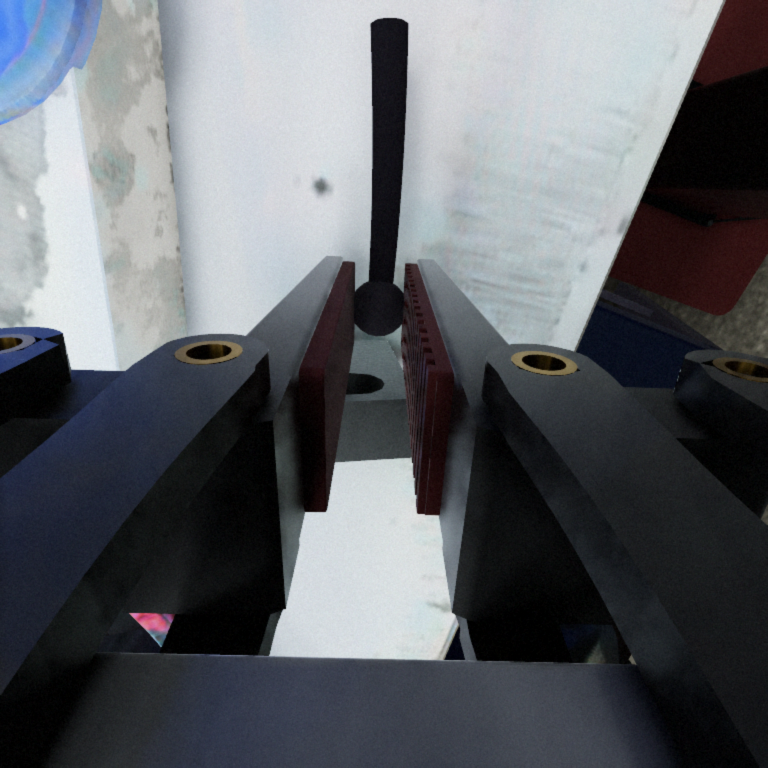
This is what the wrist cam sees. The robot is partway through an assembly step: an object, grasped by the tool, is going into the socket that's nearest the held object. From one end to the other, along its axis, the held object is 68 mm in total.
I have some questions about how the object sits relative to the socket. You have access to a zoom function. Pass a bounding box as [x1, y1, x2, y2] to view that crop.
[100, 130, 540, 570]
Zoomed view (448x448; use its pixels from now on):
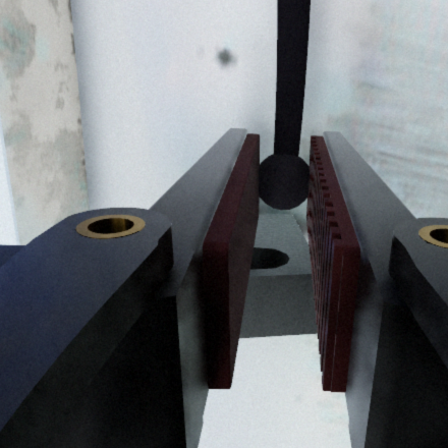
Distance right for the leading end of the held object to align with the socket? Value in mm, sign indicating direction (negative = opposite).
-8
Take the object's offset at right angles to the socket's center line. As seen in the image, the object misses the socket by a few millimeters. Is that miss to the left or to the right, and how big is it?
To the right, 8 mm
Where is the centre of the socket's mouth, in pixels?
(253, 257)
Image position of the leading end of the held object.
(283, 209)
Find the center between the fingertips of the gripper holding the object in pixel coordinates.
(284, 179)
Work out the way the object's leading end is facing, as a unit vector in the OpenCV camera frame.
[-0.03, 0.93, 0.35]
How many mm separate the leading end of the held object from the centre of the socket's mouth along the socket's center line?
14 mm
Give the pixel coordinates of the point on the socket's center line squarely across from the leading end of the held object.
(253, 207)
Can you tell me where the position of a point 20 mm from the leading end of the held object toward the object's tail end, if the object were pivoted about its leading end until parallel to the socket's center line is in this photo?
(284, 129)
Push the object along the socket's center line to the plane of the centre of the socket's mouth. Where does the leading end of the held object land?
(282, 260)
